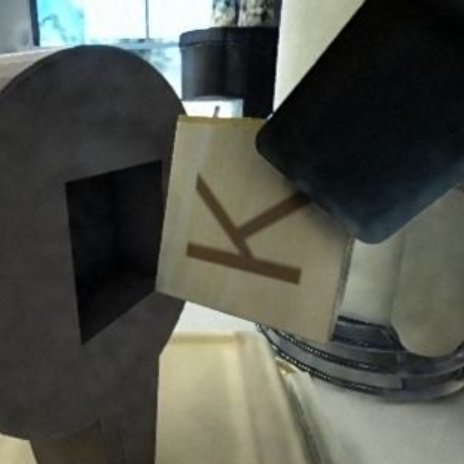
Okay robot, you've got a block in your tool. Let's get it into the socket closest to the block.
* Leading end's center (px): (200, 204)
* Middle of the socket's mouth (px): (125, 243)
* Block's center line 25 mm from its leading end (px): (329, 227)
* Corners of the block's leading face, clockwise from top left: (177, 114), (235, 139), (216, 266), (153, 291)

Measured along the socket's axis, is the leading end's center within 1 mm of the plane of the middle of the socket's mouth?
No
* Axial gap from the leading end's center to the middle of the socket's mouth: 16 mm
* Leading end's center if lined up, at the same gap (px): (188, 256)
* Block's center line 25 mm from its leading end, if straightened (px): (329, 222)
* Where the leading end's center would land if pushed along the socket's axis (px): (137, 196)

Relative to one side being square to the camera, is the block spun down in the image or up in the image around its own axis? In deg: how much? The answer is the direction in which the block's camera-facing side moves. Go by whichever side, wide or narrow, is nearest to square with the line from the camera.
Down, 4.7 degrees

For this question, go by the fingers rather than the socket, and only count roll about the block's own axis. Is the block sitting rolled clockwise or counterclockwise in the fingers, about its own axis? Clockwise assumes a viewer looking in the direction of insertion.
Clockwise

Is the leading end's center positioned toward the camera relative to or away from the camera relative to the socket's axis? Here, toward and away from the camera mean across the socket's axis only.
Away

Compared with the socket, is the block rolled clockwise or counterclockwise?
Clockwise

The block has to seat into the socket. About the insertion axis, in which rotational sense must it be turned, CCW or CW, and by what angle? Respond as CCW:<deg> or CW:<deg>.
CCW:13.1

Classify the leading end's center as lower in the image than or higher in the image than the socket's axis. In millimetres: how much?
Higher, 11 mm

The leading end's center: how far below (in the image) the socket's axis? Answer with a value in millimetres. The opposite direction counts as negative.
-11

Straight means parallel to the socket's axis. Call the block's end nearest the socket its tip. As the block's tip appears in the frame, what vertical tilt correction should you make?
Tip tilted down

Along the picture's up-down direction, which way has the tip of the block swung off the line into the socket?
Upward

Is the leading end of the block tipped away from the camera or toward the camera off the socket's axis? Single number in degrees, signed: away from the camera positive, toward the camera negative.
-1.4
